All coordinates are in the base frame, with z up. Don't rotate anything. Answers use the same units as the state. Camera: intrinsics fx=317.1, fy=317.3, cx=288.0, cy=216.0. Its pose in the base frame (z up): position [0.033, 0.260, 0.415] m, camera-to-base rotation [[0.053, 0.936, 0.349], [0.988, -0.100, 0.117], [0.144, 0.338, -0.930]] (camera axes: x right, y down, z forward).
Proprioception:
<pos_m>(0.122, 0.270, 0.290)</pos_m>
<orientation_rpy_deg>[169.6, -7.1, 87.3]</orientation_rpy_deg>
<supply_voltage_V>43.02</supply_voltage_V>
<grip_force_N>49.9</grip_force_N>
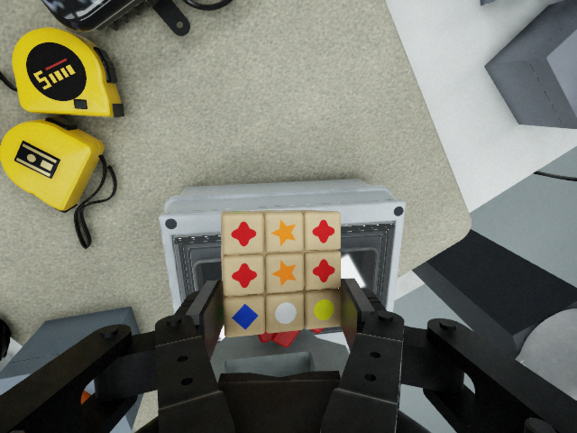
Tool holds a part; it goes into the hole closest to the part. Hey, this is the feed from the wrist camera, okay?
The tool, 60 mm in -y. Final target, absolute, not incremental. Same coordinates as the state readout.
(0.122, 0.210, 0.290)
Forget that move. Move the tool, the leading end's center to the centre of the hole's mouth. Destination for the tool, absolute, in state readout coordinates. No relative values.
(0.170, 0.265, 0.296)
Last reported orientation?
[169.6, -7.1, 87.3]
